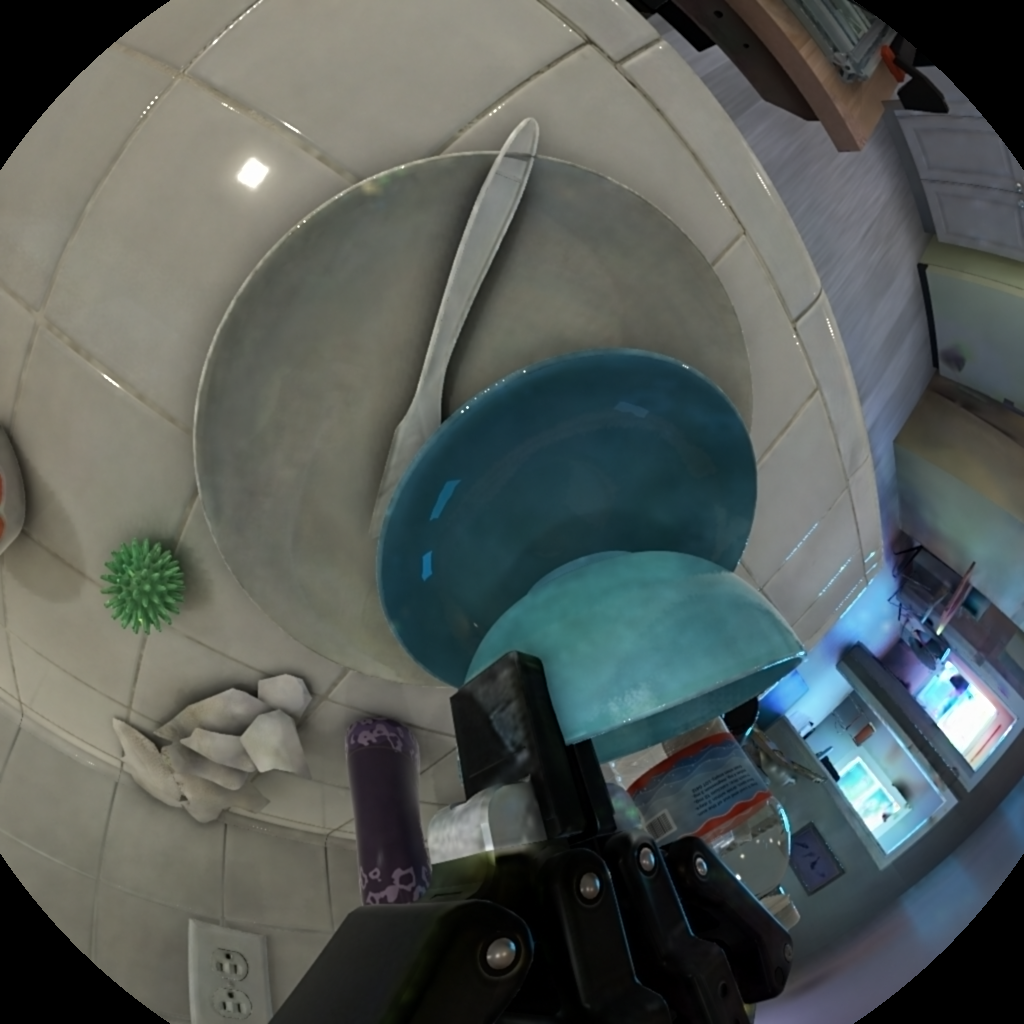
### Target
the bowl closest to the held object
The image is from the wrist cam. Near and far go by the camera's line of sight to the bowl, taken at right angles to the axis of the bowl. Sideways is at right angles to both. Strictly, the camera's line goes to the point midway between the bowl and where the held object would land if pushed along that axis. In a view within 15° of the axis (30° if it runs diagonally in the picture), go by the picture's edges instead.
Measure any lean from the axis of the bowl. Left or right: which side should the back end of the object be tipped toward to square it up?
Right

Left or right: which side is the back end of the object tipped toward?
Left

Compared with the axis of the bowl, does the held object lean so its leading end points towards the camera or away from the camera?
towards

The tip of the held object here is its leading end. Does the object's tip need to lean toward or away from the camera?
It needs to lean away from the camera.
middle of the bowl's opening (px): [597, 567]
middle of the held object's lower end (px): [585, 589]
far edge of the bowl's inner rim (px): [652, 655]
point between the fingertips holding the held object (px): [505, 678]
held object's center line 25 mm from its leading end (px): [610, 657]
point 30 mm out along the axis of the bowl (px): [638, 626]
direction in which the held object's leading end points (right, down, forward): [-0.22, -0.73, 0.65]
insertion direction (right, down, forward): [-0.26, -0.49, 0.83]
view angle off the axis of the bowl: 46 degrees
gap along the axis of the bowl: 7.1 mm
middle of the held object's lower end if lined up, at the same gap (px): [606, 579]
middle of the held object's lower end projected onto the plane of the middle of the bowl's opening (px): [577, 576]
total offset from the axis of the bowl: 7.4 mm
